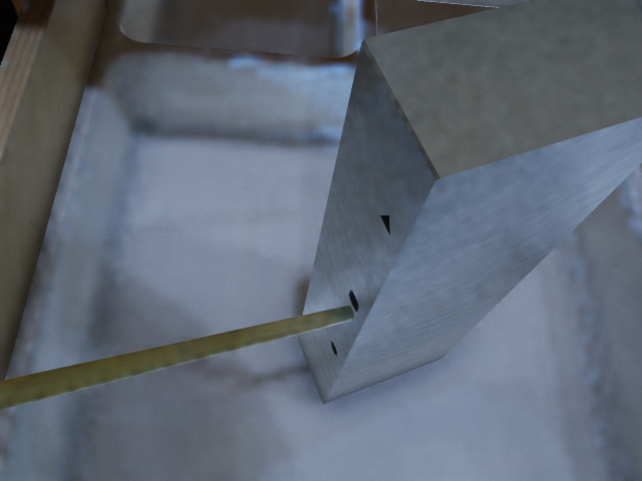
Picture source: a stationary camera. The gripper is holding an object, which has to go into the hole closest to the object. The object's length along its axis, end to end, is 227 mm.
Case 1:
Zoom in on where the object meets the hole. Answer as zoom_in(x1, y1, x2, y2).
zoom_in(280, 260, 390, 370)
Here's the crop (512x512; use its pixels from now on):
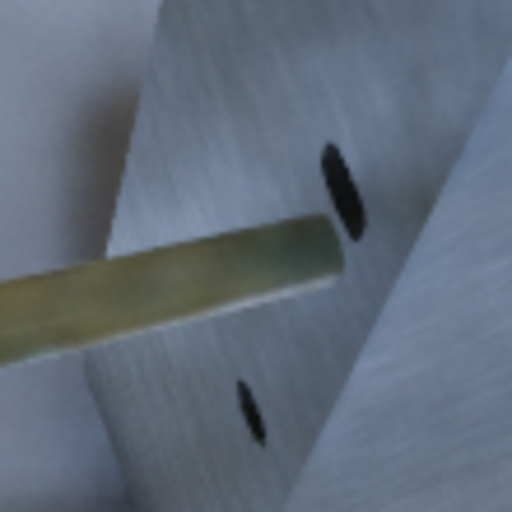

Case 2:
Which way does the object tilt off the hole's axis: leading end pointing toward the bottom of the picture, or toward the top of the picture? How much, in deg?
6 degrees down

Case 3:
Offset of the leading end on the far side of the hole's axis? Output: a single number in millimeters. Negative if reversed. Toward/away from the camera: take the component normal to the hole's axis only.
+0.9

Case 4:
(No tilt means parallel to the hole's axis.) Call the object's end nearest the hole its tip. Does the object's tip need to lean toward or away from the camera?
It needs to lean toward the camera.

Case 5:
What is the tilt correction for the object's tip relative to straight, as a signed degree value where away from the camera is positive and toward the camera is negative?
-11°

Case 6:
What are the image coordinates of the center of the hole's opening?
x=343, y=191

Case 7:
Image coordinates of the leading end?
x=326, y=248

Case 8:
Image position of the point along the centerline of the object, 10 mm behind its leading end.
x=170, y=285

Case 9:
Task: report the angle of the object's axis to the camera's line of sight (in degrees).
65

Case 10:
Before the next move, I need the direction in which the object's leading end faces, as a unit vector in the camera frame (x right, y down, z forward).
[0.90, -0.16, 0.41]

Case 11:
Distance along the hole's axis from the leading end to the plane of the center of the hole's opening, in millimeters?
1.8 mm

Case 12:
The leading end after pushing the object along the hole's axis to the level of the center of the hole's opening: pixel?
x=355, y=238

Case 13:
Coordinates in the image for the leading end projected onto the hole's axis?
x=314, y=202

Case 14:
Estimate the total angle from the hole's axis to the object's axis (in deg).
12
